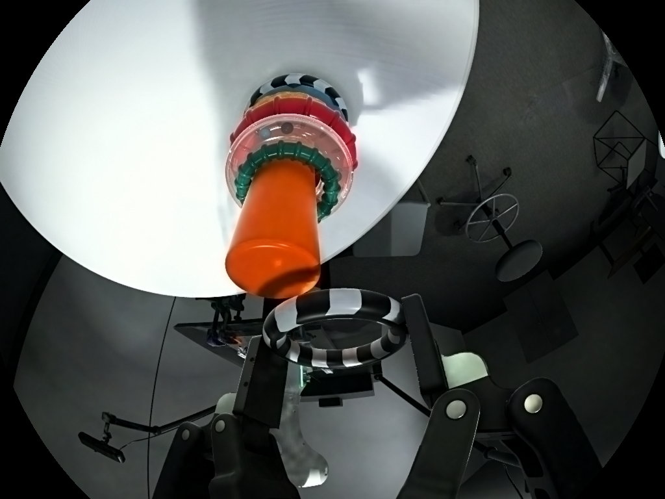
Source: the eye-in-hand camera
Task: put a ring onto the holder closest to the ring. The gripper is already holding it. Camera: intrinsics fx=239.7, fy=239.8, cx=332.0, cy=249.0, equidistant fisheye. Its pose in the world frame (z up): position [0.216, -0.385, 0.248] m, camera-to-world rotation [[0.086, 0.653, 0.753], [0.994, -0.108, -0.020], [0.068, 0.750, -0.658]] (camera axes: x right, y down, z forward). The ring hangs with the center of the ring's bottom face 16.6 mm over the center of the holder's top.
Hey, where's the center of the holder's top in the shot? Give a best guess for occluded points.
(271, 277)
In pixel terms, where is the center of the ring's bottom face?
(336, 326)
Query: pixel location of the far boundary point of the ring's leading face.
(330, 352)
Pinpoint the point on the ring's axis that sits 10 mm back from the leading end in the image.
(337, 348)
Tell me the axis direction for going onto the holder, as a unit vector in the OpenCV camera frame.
[-0.07, -0.75, 0.66]
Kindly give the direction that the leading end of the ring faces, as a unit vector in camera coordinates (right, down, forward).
[-0.04, -0.69, 0.72]
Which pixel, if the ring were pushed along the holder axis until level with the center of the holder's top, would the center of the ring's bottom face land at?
(333, 293)
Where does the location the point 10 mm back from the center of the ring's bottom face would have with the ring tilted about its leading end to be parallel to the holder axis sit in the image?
(338, 349)
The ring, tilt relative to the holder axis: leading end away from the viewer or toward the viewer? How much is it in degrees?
5° away
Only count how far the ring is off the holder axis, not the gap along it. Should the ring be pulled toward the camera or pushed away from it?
pulled
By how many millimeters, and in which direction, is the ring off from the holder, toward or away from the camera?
12.0 mm away from the camera
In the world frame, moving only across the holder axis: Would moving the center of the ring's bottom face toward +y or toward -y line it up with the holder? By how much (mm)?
24.1 mm -y
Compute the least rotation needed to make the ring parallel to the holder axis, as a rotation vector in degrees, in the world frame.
[-1, 5, 0]
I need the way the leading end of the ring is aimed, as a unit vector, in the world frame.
[0.09, 0.02, -1.00]
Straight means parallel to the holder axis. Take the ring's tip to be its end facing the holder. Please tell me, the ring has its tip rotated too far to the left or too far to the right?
Too far to the right.
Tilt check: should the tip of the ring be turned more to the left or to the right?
left
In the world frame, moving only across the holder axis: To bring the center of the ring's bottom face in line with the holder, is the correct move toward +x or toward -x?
-x
